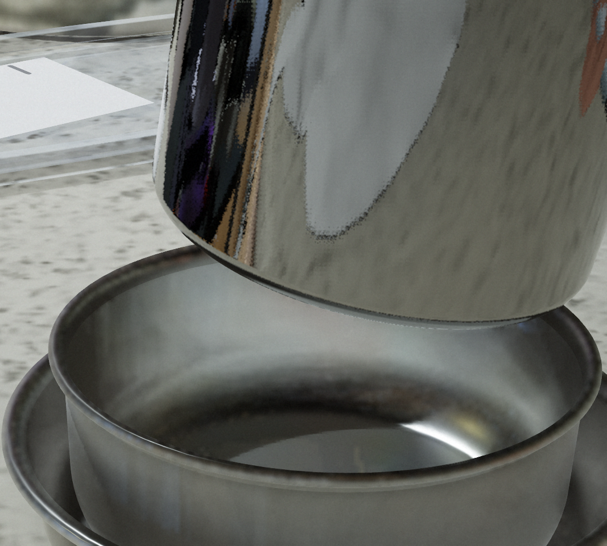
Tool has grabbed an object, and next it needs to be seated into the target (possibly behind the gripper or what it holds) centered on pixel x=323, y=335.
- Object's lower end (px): [368, 220]
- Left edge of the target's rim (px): [64, 322]
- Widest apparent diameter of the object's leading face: 440 px
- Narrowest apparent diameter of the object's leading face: 182 px
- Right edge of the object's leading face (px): [581, 264]
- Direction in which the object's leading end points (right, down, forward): [-0.19, 0.87, 0.46]
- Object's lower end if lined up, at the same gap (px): [328, 231]

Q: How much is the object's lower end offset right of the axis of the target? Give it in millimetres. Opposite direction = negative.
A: 8

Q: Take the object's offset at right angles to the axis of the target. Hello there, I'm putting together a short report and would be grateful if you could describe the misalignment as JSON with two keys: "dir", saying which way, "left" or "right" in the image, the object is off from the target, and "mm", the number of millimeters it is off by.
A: {"dir": "right", "mm": 8}

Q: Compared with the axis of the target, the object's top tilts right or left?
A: Right

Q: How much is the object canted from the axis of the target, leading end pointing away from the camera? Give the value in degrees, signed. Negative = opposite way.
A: 4

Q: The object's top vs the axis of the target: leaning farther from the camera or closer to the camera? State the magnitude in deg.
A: Closer, 4°

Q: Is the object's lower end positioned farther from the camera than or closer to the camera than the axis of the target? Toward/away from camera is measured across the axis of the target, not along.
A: Farther
